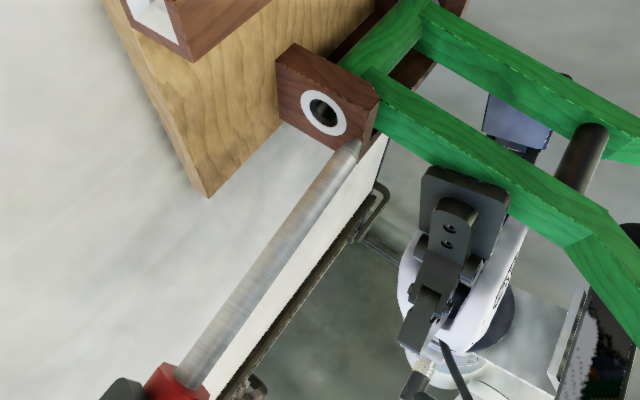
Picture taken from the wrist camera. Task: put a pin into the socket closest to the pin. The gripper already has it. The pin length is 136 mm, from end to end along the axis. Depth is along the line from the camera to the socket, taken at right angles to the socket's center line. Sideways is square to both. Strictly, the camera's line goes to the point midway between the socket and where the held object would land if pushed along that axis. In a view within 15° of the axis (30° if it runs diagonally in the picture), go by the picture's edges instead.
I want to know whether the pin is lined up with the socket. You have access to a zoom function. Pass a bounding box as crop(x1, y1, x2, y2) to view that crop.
crop(270, 60, 470, 260)
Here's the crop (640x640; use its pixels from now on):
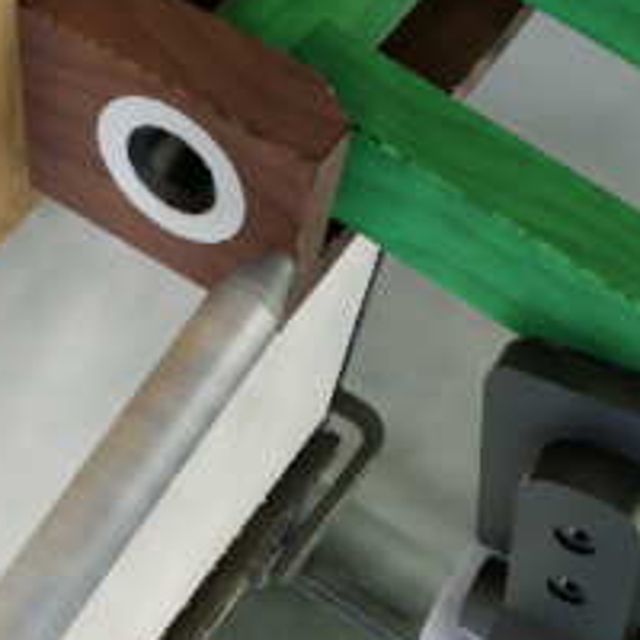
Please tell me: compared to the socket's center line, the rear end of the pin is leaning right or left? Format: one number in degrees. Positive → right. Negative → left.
4
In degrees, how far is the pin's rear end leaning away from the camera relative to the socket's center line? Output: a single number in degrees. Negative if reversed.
9
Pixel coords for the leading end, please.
(282, 258)
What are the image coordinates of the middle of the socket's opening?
(171, 171)
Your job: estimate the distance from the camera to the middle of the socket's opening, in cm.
15.1 cm
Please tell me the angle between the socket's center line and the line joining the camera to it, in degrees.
57°
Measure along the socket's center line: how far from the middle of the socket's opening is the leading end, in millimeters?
2.9 mm
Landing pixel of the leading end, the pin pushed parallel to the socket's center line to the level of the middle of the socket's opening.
(296, 241)
